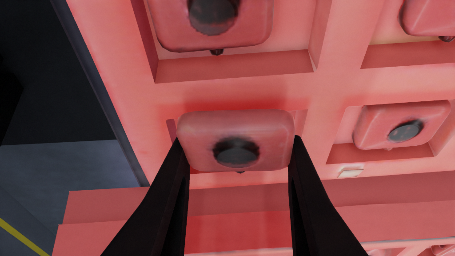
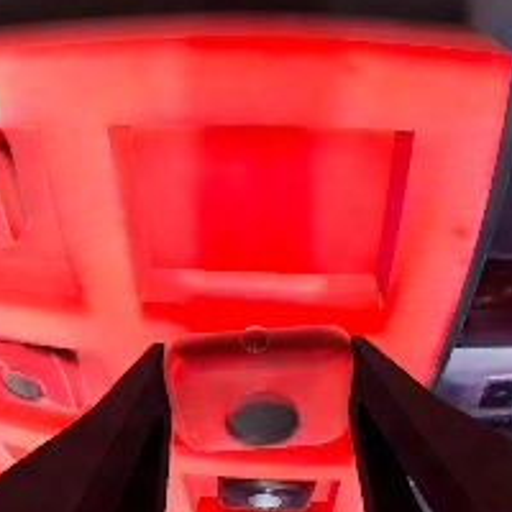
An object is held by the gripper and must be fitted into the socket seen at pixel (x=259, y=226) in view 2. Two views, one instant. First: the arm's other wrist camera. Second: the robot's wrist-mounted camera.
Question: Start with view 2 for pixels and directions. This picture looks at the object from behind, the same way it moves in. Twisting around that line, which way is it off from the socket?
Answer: Counterclockwise.
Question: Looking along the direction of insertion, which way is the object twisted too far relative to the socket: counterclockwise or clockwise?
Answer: counterclockwise
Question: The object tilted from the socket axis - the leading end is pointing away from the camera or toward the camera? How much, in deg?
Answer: Away, 5.7°
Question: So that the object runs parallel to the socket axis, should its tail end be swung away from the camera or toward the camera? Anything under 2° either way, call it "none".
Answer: Away
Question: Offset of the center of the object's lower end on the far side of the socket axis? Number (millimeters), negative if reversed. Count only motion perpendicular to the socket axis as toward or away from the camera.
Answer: 32.1
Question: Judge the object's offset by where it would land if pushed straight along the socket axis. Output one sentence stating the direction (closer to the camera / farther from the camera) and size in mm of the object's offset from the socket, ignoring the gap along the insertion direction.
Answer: The object is 32.1 mm farther from the camera.
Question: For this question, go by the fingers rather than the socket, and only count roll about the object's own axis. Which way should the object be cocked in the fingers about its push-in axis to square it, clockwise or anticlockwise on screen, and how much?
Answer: clockwise, 2.6°
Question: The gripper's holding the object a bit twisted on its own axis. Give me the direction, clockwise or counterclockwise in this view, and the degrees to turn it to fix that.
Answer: Clockwise, 2.6°
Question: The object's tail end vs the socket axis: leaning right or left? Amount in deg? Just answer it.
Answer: Right, 5.1°
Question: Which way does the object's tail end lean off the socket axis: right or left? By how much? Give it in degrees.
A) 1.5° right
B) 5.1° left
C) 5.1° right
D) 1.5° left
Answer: C
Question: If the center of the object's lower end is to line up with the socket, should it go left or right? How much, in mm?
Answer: Left, 2.8 mm
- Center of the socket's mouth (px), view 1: [237, 145]
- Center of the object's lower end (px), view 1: [237, 133]
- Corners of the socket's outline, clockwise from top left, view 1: [164, 119], [308, 109], [295, 166], [180, 174]
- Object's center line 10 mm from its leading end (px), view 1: [236, 157]
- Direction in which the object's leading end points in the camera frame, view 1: [0.03, -0.85, 0.53]
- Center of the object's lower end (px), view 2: [259, 381]
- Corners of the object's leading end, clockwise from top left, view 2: [159, 331], [351, 317], [343, 418], [183, 429]
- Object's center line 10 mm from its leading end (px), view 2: [261, 413]
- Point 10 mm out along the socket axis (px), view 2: [256, 255]
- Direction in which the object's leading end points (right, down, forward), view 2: [-0.02, -0.45, 0.89]
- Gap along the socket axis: 16.5 mm
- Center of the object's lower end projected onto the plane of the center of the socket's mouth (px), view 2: [263, 330]
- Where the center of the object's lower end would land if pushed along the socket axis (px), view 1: [234, 101]
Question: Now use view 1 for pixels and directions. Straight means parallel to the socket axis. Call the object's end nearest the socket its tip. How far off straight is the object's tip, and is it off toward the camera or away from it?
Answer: 5.2°, toward the camera
